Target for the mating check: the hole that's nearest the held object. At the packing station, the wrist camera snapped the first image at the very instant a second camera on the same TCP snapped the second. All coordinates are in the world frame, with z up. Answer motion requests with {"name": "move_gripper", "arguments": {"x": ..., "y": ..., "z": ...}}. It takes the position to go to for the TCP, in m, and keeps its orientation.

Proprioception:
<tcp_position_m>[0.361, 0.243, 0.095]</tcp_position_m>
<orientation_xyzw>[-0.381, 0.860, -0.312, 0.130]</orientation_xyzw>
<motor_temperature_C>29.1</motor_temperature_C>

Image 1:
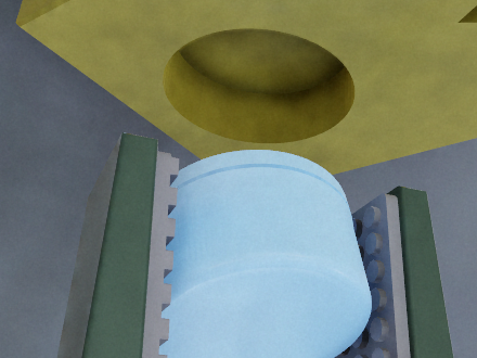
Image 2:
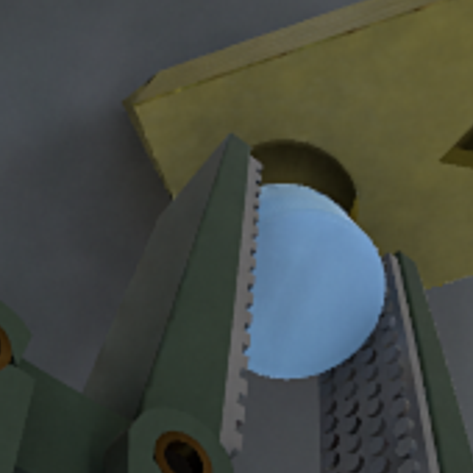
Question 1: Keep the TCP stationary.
{"name": "move_gripper", "arguments": {"x": 0.361, "y": 0.243, "z": 0.095}}
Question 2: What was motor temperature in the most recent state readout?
29.1 C
